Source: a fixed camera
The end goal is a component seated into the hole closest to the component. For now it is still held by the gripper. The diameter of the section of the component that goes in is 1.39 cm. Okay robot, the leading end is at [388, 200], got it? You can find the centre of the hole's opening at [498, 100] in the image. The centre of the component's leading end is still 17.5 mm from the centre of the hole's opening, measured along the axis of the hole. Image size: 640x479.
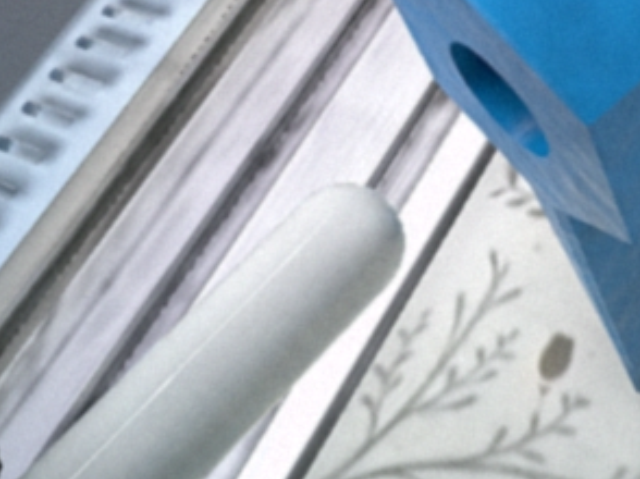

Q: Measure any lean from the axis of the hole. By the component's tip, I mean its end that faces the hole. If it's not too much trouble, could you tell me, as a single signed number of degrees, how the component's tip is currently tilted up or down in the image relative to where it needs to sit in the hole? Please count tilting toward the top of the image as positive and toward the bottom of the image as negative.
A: +5°
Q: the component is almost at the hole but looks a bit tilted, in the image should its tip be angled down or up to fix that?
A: its tip should be angled down.
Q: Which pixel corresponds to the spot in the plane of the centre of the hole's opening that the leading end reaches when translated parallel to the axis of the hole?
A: [505, 100]
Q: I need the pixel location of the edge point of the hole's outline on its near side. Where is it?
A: [512, 88]
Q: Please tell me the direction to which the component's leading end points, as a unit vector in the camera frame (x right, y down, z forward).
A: [0.70, -0.70, 0.10]
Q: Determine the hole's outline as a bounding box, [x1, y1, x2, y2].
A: [449, 41, 549, 157]
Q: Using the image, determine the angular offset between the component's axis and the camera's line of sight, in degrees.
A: 90
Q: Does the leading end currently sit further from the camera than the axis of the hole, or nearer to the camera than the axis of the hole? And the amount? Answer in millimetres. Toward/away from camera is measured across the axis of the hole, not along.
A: 2.6 mm nearer
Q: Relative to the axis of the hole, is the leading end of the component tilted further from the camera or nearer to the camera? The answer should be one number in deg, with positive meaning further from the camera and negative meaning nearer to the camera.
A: -6
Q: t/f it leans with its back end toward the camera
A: false
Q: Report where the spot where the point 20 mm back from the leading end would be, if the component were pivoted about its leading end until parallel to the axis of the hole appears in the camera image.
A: [245, 320]
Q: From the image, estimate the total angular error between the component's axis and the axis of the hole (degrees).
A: 8
